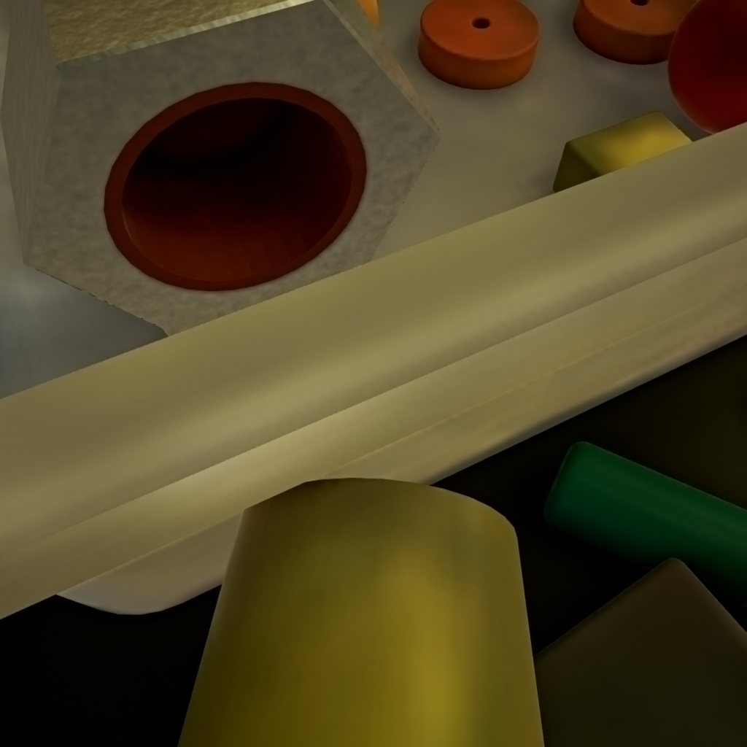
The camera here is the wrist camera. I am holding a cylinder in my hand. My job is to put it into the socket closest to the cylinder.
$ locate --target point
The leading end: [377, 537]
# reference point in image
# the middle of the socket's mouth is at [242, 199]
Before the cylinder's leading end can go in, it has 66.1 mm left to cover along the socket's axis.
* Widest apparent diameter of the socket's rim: 236 px
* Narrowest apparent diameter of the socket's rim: 176 px
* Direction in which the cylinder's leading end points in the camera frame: [0.07, -0.84, 0.54]
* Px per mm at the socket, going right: 6.0
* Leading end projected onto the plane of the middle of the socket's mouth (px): [234, 170]
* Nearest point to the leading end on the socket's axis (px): [379, 556]

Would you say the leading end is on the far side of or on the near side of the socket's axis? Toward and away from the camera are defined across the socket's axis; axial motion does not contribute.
Near side

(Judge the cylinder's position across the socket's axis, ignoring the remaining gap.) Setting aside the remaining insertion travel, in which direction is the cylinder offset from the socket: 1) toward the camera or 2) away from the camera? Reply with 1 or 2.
1

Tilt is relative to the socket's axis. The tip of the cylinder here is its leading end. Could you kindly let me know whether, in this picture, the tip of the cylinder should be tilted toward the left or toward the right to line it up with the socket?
The tip should be tilted toward the left.
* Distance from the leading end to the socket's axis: 6.5 mm
